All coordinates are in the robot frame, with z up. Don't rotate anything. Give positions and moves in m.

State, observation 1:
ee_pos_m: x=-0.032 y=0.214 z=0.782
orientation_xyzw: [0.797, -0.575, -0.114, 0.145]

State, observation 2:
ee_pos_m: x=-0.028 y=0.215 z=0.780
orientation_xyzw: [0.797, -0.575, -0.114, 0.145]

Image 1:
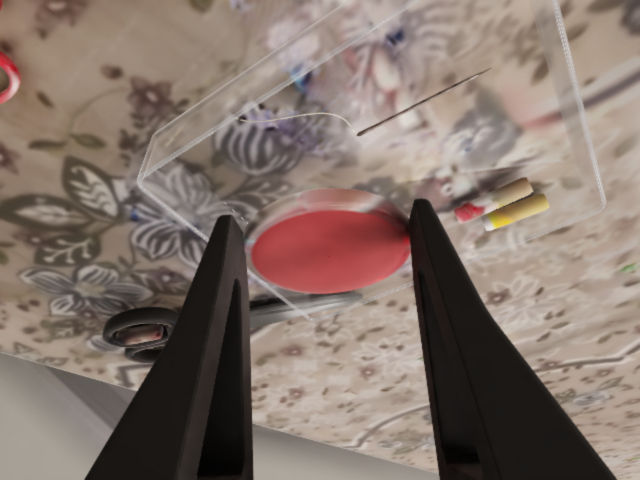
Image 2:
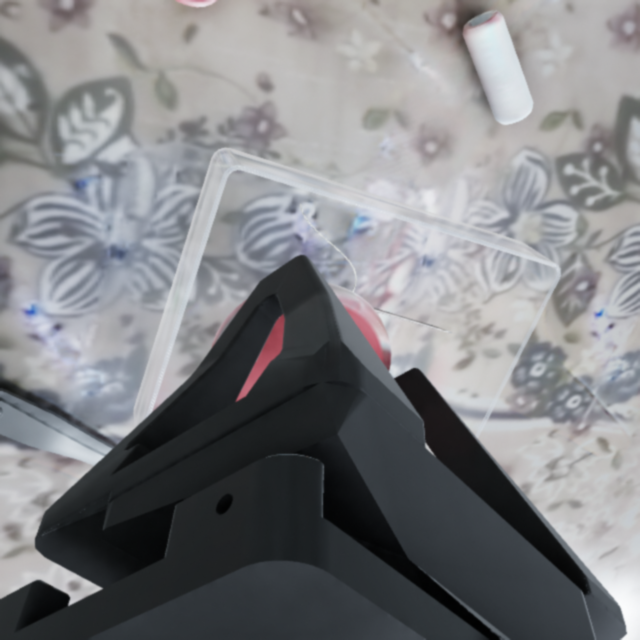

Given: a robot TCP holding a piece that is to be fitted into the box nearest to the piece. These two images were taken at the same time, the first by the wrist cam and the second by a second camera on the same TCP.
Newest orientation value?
[0.797, -0.575, -0.114, 0.145]
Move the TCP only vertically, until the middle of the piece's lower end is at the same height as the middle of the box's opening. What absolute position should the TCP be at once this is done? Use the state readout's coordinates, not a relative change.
x=-0.028 y=0.215 z=0.774
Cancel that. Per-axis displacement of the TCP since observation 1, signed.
x=0.004 y=0.001 z=-0.002
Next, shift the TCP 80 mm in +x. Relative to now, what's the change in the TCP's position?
x=0.080 y=0.000 z=0.000
